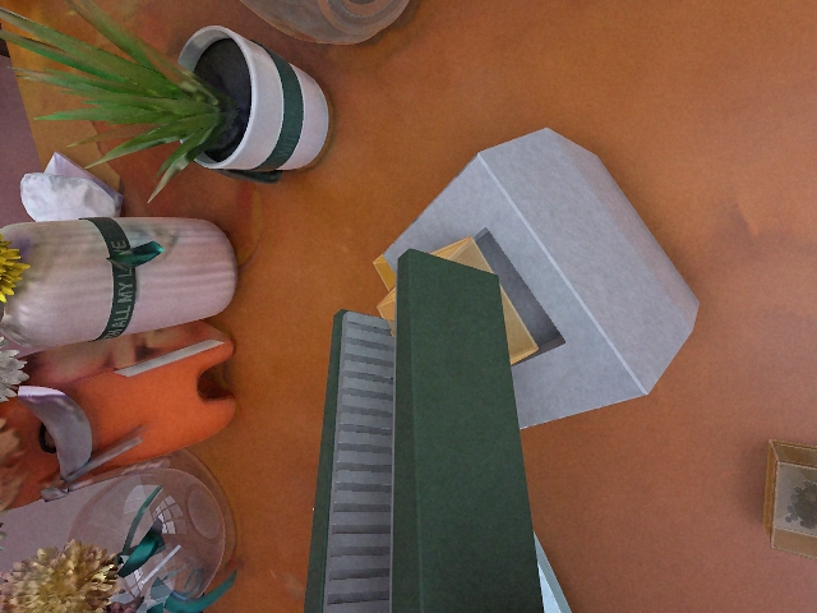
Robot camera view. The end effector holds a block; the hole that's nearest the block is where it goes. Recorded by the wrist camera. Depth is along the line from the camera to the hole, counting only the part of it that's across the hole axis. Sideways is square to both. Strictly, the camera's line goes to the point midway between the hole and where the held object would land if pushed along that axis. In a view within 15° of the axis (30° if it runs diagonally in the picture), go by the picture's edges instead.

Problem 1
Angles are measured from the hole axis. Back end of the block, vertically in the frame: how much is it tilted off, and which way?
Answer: 9°, up
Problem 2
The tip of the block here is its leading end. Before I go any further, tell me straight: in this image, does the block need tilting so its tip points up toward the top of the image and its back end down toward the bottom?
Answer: Yes
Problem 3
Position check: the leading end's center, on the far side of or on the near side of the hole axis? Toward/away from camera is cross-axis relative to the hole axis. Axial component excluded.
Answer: far side
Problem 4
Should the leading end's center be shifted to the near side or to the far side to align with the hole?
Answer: near side
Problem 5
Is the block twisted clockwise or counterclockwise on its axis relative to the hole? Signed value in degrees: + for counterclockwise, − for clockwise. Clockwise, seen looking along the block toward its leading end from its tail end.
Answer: 3
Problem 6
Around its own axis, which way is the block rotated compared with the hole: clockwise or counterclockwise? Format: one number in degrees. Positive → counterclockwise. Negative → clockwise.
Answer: 3
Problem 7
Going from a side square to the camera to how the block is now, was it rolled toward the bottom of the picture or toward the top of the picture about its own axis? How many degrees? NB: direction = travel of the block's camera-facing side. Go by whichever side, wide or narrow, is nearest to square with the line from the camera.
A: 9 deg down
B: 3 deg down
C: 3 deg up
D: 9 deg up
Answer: D
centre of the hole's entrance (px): [485, 309]
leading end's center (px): [470, 315]
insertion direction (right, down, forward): [0.67, -0.41, 0.62]
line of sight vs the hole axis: 45 deg
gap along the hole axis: 3 mm
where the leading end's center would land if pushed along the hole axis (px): [478, 310]
